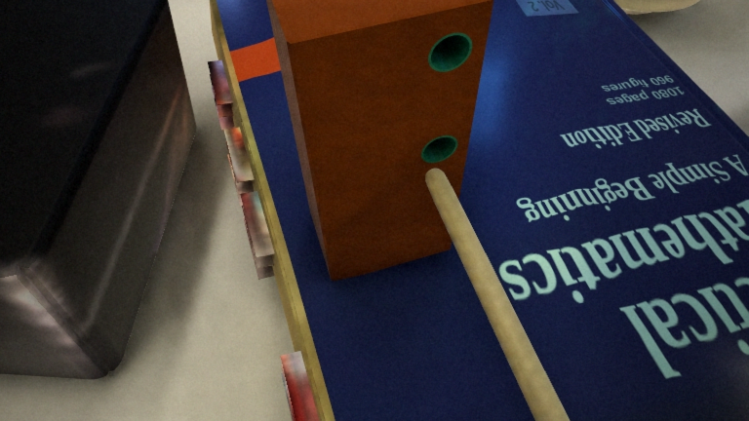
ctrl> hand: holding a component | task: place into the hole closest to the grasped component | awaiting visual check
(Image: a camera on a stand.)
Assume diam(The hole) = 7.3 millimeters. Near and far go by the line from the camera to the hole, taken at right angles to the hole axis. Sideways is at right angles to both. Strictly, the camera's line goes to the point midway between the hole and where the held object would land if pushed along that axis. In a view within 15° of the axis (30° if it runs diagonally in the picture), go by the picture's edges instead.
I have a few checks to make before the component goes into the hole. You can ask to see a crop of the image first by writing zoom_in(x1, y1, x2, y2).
zoom_in(360, 80, 530, 250)
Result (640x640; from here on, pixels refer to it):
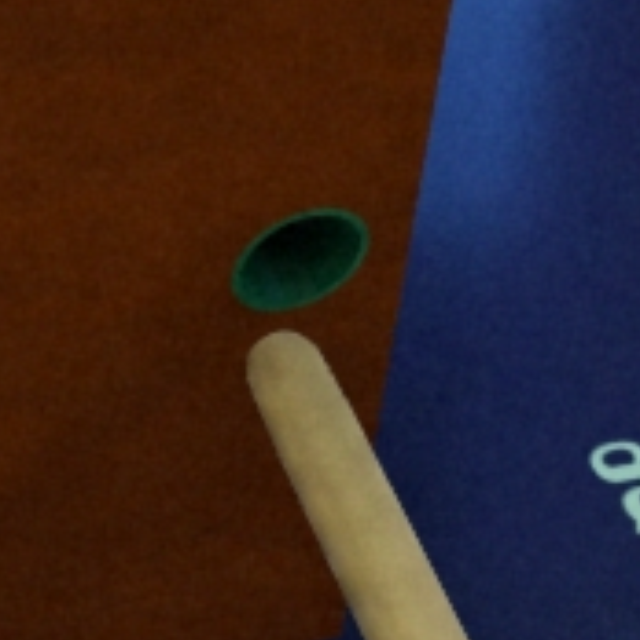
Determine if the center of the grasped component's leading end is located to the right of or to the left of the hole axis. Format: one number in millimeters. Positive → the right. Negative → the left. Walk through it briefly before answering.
Leading end at (275, 350), hole at (300, 261)
Gap along the axis ≈ 4.2 mm
Pushed straight in, it lands at (249, 296)
Its miss has a component of 61.7 px to the left
Scale that way ≈ 17.57 px/mm
Offset = 61.7 / 17.57 = 3.5 mm
Final answer: -3.5
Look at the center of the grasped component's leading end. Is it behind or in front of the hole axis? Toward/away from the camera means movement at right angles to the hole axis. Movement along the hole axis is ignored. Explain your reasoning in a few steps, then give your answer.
Leading end at (275, 350), hole at (300, 261)
Gap along the axis ≈ 4.2 mm
Pushed straight in, it lands at (249, 296)
Its miss has a component of 8.4 px away from the viewer
Scale that way ≈ 10.27 px/mm
Offset = 8.4 / 10.27 = 0.8 mm
Final answer: behind
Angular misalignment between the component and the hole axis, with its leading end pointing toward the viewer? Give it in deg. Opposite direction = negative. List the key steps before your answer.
Leading end at (275, 350)
10 mm back along its center line: (340, 485)
If it were straight, that would be at (341, 487)
The difference has a component of 2.0 px toward the viewer
At about 9.36 px/mm, that's 2.0 / 9.36 = 0.2 mm
Its tail end leans asin(0.2 / 10) = 1° that way, so its leading end points away from the viewer
Final answer: -1
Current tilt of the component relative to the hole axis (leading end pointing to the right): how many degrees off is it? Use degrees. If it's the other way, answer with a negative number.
0
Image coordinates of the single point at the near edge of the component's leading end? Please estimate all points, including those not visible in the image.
(264, 330)
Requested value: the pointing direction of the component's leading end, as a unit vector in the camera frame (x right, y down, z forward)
[-0.29, -0.77, 0.57]
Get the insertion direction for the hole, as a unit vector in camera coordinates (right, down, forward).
[-0.30, -0.78, 0.55]
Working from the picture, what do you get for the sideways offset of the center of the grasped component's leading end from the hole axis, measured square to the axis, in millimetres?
3.6
